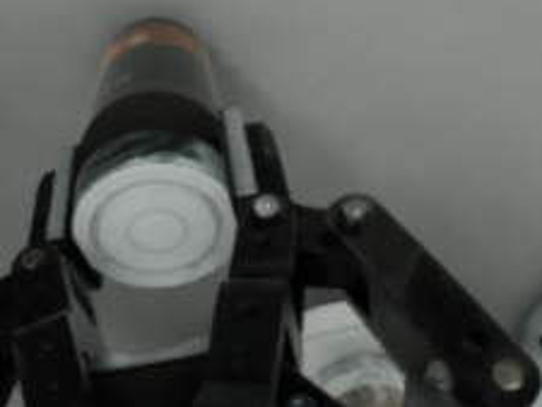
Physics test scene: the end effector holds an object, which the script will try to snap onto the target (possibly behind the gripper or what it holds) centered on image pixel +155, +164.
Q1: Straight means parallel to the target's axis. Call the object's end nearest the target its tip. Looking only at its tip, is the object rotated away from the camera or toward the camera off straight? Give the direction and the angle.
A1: Toward the camera, 13°
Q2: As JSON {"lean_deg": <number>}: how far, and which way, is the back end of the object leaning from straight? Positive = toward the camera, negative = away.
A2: {"lean_deg": -13}
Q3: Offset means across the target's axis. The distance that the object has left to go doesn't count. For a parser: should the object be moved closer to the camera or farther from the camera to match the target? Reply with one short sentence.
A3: It should be moved closer to the camera.
